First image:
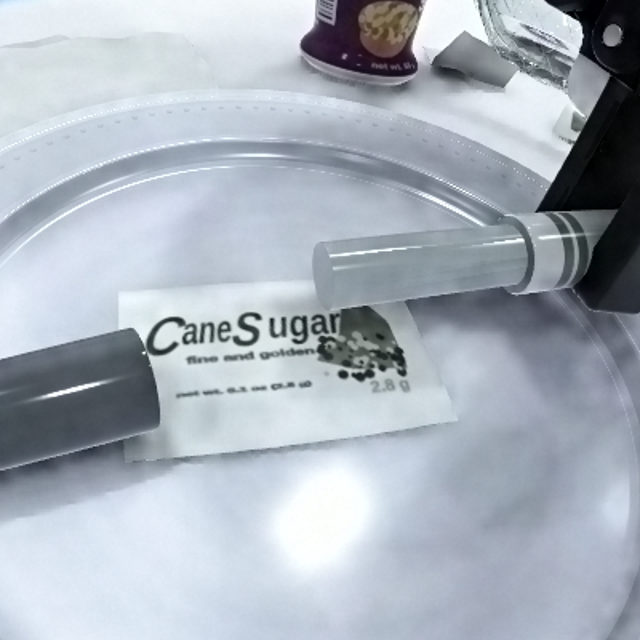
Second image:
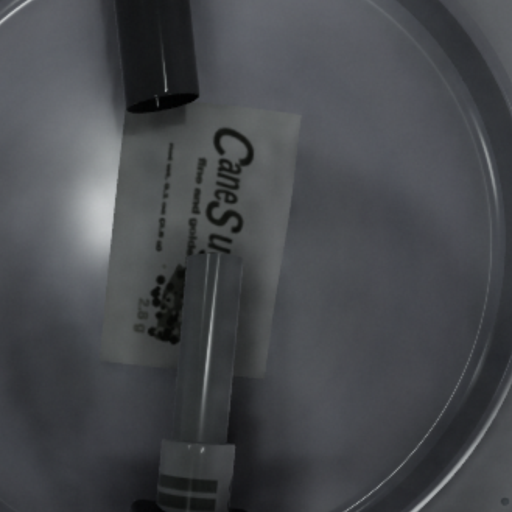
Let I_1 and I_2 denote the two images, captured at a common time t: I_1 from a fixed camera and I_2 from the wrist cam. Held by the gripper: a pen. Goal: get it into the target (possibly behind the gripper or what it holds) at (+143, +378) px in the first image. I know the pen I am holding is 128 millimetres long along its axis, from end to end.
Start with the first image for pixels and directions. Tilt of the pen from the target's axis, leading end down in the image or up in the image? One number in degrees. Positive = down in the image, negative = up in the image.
-5

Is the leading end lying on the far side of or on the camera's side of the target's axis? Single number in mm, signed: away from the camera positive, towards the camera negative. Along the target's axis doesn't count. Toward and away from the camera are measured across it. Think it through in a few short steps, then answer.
The first image: leading end at (323, 276), target at (143, 378)
The second image: leading end at (215, 258), target at (162, 103)
Let g be the gap along the axis, d the offset away from the first image's camera, and s the offset downward in the first image
s ≈ -8.6 mm
In the first image it looks 30.6 mm out along the axis: 0.98 g - 0.19 d - 0.01 s = 30.6
In the second image it looks 6.9 mm across the axis (right is positive): 0.53 d - 0.85 s = 6.9
Solving: g = 31.0 mm, d = -0.8 mm
Answer: -0.8

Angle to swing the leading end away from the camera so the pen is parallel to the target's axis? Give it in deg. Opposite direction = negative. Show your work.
Leading end at (323, 276)
50 mm back along its center line: (566, 249)
If it were straight, that would be at (522, 239)
The difference has a component of 45.2 px towards the camera
At about 3.86 px/mm, that's 45.2 / 3.86 = 11.7 mm
Its back end leans asin(11.7 / 50) = 14° that way, so its leading end points away from the camera
Answer: -14

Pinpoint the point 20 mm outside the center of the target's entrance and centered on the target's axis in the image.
(272, 346)

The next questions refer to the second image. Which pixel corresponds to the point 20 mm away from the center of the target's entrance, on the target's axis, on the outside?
(173, 208)

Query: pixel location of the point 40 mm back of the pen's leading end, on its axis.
(196, 461)

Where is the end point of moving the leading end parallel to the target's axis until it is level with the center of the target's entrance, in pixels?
(198, 90)

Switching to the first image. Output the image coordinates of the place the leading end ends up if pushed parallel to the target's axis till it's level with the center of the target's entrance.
(129, 317)

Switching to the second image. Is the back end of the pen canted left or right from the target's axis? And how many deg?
left, 11°

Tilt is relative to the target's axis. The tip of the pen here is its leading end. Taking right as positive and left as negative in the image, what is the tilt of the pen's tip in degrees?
11°
